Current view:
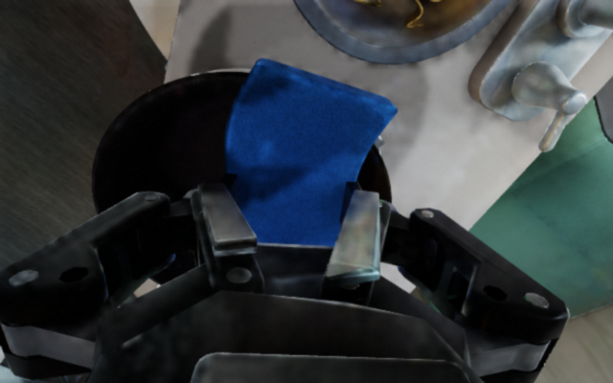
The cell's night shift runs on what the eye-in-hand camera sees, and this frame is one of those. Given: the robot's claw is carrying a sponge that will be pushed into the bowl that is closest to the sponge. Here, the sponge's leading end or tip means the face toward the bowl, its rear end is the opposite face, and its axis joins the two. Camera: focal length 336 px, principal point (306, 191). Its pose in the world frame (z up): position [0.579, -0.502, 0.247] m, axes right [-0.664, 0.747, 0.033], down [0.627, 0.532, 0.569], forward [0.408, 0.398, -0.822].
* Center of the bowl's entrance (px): (246, 219)
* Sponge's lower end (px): (293, 181)
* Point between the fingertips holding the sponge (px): (291, 183)
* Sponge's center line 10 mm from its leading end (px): (292, 191)
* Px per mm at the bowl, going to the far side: 1.3
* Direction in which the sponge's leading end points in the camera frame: [-0.03, -0.51, 0.86]
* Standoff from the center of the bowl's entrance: 6.3 mm
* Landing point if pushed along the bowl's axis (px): (293, 175)
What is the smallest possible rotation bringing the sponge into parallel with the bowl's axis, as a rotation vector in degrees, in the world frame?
[-3, 3, 0]
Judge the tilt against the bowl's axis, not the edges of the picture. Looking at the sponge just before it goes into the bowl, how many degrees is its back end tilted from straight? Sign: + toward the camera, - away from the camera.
+4°
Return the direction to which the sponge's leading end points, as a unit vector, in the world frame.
[0.05, 0.05, -1.00]
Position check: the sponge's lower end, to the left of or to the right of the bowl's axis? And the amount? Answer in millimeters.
23.3 mm right
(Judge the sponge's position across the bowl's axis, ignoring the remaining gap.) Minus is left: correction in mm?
-23.3 mm
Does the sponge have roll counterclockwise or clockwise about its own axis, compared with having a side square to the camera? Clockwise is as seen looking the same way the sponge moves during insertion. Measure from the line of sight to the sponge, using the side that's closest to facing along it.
Clockwise
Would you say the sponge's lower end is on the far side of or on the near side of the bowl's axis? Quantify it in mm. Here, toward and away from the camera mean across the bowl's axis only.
34.3 mm to the near side
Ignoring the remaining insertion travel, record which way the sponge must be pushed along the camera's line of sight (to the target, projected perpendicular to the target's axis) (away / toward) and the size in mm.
Away, 34.3 mm
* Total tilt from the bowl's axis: 4°
